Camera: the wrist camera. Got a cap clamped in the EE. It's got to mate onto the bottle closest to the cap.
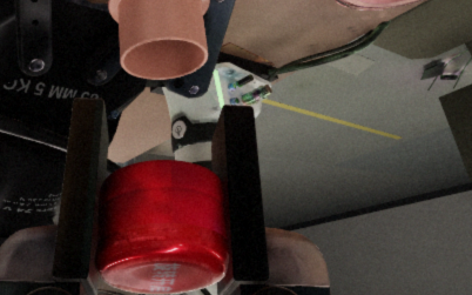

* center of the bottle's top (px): [164, 61]
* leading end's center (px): [162, 190]
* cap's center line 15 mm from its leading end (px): [163, 256]
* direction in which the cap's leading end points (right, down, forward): [-0.03, -0.77, 0.64]
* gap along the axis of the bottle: 35 mm
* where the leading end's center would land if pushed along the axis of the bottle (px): [153, 54]
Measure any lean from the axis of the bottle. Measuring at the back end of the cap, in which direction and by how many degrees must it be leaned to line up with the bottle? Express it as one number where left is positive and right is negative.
-3°
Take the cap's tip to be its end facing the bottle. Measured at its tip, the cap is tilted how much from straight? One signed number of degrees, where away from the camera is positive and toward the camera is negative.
+14°
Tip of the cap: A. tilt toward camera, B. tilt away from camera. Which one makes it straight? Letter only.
A
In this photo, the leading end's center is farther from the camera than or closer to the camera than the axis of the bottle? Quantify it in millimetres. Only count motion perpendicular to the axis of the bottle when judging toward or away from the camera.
closer, 4 mm
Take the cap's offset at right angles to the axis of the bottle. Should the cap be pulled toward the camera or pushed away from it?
pushed
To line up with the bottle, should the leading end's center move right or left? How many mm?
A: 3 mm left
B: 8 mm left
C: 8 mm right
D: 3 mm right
D
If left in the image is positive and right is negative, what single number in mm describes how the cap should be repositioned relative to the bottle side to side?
-3 mm
